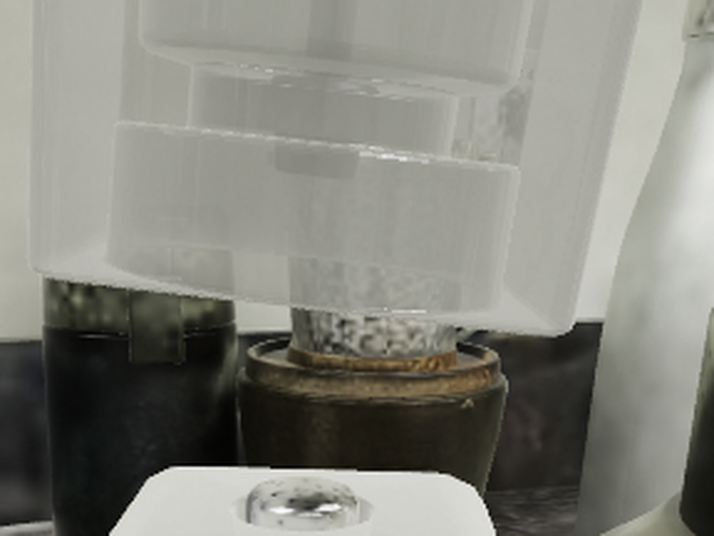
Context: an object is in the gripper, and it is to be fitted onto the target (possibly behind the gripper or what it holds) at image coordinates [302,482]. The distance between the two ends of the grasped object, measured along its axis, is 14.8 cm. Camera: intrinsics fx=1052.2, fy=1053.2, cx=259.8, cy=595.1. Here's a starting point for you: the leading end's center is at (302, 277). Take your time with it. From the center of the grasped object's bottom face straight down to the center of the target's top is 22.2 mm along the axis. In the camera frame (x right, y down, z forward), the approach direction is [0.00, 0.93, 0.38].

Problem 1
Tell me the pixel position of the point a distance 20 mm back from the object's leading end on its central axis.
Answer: (327, 62)
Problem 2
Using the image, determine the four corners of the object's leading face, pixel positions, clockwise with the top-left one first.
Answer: (17, 277), (117, 233), (493, 277), (579, 342)
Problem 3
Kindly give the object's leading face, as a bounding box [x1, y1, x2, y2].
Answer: [17, 233, 579, 342]
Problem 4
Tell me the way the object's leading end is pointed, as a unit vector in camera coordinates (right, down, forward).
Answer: [-0.11, 0.91, 0.40]
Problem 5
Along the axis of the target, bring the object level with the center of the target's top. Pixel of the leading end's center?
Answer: (298, 484)
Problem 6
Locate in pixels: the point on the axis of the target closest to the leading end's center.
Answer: (306, 276)
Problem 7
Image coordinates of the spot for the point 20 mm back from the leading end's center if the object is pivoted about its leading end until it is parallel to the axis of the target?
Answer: (306, 61)
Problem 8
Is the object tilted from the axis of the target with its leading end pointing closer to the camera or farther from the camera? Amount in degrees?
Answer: Farther, 1.2 deg
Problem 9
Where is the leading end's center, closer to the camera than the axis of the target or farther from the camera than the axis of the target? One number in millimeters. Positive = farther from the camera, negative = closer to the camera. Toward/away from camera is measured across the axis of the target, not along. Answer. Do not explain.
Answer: -0.7
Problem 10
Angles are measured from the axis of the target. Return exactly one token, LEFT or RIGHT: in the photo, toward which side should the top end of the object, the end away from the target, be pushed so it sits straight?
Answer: LEFT
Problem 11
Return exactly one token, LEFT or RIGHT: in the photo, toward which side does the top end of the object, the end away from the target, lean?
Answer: RIGHT
